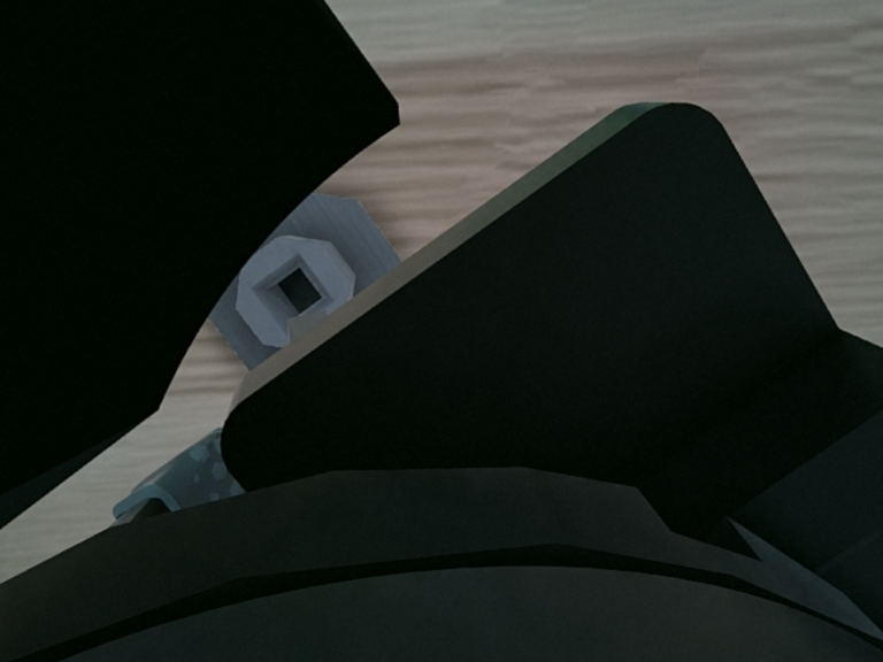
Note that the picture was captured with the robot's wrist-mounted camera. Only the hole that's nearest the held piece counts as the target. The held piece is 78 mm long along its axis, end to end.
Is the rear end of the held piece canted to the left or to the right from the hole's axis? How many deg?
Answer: Hard to tell from this view: probably between 31° left and 19° right. A closer look or another angle would help.
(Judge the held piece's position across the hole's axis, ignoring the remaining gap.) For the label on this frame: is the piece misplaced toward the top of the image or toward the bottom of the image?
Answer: Bottom
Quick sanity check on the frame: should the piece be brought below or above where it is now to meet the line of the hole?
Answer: Above
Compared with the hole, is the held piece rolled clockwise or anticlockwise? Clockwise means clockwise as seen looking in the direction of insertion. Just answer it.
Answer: clockwise
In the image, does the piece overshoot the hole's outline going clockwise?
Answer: Yes.
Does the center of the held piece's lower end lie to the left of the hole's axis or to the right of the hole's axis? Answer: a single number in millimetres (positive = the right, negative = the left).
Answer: 7
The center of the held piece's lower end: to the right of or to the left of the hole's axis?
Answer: right
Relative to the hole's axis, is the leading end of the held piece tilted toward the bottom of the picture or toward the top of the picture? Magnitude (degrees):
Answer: Can't tell exactly from this view: probably between 42° up and 8° down. A closer look or another angle would help.
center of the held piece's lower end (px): (310, 328)
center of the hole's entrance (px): (292, 294)
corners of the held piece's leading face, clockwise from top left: (287, 316), (324, 307), (333, 340), (297, 349)
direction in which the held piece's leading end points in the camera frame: [-0.19, -0.35, 0.92]
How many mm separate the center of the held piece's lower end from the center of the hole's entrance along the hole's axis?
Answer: Unclear from nearly end-on: about 8 to 28 mm. A side view would help.
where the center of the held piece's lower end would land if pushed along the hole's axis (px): (323, 314)
